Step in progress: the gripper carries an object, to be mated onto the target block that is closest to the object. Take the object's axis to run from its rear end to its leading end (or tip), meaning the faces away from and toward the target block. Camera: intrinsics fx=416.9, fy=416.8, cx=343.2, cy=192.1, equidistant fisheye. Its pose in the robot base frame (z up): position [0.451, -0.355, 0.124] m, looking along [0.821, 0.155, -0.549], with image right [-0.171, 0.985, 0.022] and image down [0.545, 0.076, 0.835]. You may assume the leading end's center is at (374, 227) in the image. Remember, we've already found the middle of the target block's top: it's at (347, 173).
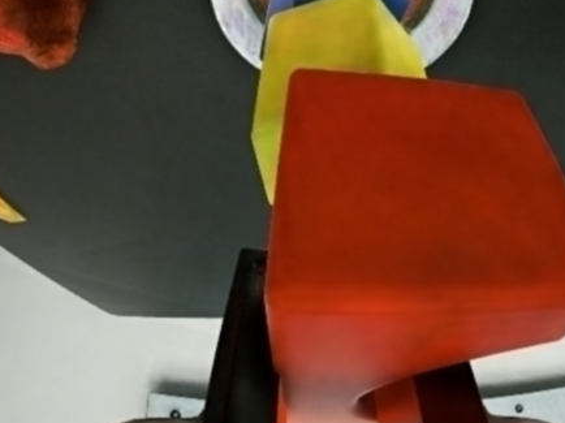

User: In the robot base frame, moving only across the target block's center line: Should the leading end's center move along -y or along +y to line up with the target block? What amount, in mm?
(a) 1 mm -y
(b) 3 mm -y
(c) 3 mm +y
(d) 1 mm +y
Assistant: b

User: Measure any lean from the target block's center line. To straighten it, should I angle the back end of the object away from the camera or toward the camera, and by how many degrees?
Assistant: Away from the camera, 8 degrees

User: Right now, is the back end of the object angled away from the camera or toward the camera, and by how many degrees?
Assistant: Toward the camera, 8 degrees

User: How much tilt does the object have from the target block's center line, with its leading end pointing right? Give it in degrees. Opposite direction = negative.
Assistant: -1

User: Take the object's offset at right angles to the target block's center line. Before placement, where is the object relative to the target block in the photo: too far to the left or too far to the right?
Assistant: It's too far to the right.

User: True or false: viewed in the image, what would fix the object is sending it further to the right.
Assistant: False

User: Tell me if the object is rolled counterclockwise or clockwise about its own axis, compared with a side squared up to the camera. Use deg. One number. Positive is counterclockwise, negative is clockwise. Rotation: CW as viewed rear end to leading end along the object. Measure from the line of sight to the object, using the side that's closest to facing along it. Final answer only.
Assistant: -13

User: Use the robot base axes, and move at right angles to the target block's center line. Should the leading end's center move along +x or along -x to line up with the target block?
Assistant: +x

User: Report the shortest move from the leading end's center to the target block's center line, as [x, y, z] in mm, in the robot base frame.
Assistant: [7.3, -2.7, 0.0]

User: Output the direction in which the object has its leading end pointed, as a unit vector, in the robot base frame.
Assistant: [0.14, 0.02, -0.99]

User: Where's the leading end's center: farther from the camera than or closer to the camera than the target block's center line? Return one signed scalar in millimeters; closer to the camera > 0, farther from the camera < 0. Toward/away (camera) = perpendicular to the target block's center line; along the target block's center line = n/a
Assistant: 6

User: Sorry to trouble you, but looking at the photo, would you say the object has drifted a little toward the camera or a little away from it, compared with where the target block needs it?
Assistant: toward
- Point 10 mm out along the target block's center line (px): (349, 216)
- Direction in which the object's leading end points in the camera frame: [-0.02, -0.75, 0.66]
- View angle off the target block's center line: 54 deg

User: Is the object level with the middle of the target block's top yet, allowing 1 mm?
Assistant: No
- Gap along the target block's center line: 16 mm
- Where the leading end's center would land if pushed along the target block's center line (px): (368, 152)
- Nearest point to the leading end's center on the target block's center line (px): (350, 245)
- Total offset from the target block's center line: 8 mm
